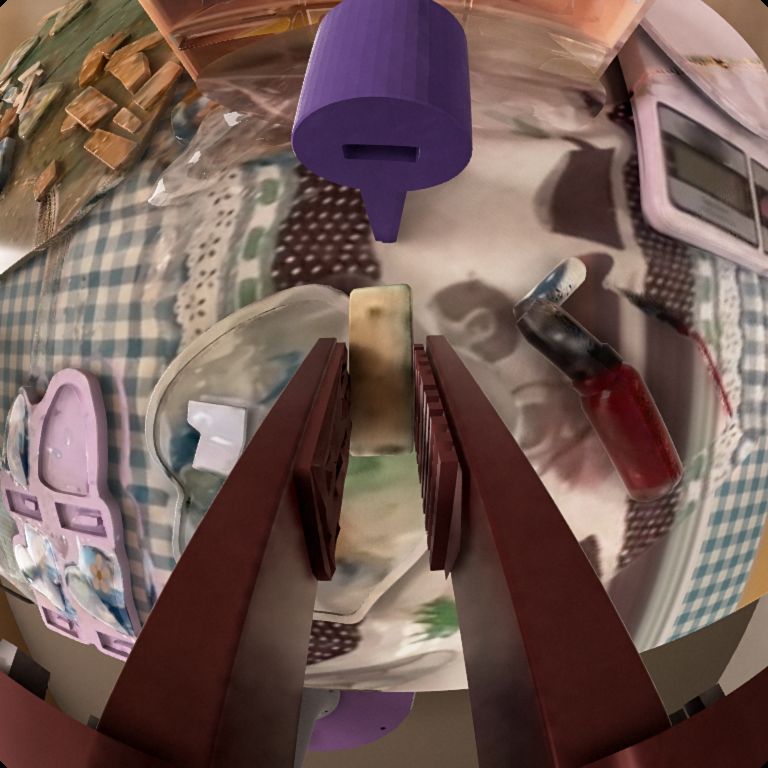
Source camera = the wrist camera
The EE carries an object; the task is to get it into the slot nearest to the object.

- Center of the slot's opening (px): (381, 152)
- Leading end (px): (381, 284)
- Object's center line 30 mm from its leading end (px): (384, 421)
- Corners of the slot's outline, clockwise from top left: (341, 144), (420, 147), (418, 162), (344, 159)
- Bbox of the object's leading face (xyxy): [351, 283, 411, 286]
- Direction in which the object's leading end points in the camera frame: [-0.02, -0.98, -0.18]
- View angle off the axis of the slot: 57°
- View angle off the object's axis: 85°
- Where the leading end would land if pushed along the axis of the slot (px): (389, 174)
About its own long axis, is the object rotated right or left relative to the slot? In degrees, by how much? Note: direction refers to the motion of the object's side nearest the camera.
Left, 8°
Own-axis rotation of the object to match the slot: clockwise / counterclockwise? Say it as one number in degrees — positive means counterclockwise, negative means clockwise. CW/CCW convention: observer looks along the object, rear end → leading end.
-8
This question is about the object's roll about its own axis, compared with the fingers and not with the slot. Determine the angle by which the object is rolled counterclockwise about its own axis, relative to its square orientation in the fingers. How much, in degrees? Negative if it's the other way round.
9
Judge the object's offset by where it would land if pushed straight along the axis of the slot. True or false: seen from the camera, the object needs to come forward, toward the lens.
True
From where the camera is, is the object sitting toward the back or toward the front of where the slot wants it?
back
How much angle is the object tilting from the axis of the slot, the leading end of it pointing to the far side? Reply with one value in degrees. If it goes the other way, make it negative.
-8
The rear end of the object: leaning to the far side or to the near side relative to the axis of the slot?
Far side
